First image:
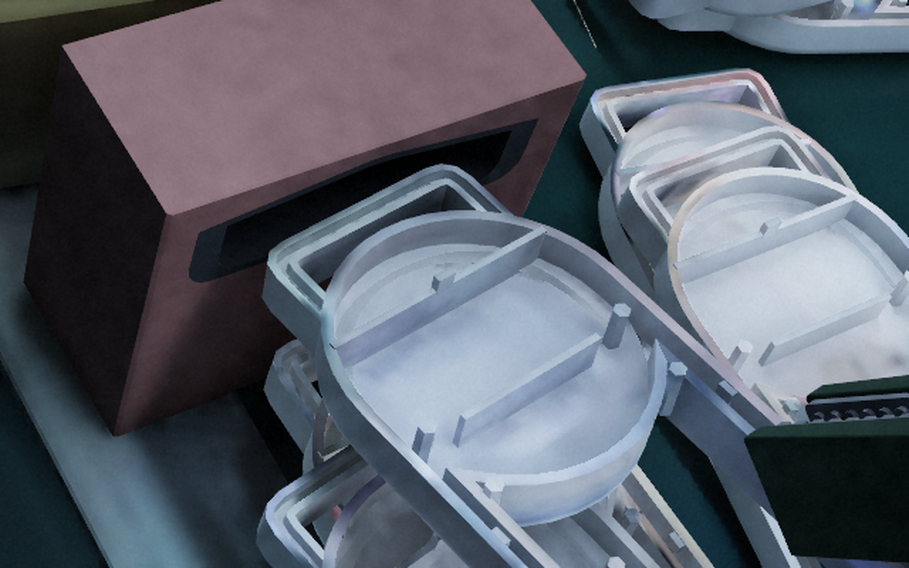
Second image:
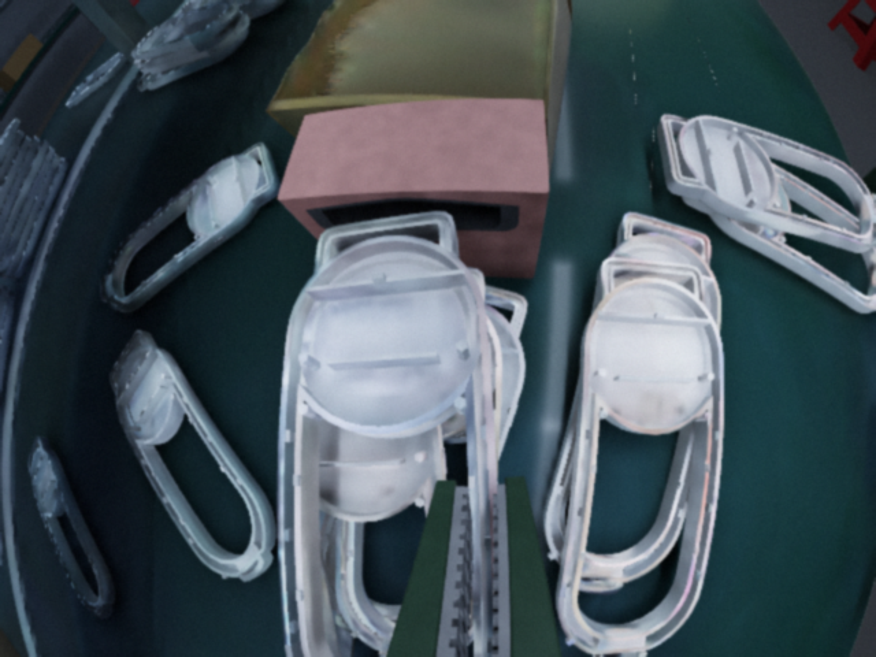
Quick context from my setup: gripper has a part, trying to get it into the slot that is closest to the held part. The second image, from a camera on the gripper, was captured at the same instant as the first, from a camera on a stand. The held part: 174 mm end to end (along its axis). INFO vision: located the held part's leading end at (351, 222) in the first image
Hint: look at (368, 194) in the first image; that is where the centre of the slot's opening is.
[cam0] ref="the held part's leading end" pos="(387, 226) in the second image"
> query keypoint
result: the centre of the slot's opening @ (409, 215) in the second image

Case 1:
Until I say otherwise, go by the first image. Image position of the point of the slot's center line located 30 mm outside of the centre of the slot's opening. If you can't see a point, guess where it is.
(448, 313)
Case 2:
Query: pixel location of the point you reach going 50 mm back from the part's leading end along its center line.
(527, 393)
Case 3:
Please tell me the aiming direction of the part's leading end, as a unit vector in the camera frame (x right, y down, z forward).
[-0.66, -0.63, 0.42]
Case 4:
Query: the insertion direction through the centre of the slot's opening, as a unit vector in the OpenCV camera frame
[-0.52, -0.76, 0.40]
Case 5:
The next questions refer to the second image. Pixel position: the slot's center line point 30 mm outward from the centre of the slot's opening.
(398, 294)
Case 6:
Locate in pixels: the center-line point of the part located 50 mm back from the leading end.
(383, 363)
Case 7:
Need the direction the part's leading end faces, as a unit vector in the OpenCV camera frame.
[-0.03, -0.93, 0.37]
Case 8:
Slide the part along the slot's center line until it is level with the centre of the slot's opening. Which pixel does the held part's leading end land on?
(389, 214)
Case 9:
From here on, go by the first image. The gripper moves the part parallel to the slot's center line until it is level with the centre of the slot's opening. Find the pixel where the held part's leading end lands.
(338, 203)
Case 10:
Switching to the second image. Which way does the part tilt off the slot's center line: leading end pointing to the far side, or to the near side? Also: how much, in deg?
Far side, 9.6 deg
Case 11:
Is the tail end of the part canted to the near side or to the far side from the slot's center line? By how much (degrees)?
Near side, 9.6 deg
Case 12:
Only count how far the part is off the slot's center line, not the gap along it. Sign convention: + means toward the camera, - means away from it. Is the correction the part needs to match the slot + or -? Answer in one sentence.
The correction is +.
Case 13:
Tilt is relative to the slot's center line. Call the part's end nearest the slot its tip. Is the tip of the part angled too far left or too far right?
Too far left
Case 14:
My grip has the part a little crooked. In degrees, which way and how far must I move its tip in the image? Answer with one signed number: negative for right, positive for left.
-5.5°
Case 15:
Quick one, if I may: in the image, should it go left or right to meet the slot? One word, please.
right
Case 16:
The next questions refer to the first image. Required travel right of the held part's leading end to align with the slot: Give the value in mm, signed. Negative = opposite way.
5.8
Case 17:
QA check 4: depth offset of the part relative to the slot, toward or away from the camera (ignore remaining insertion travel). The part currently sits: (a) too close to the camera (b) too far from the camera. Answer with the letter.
a
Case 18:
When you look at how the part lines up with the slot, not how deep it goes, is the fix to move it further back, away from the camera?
Yes
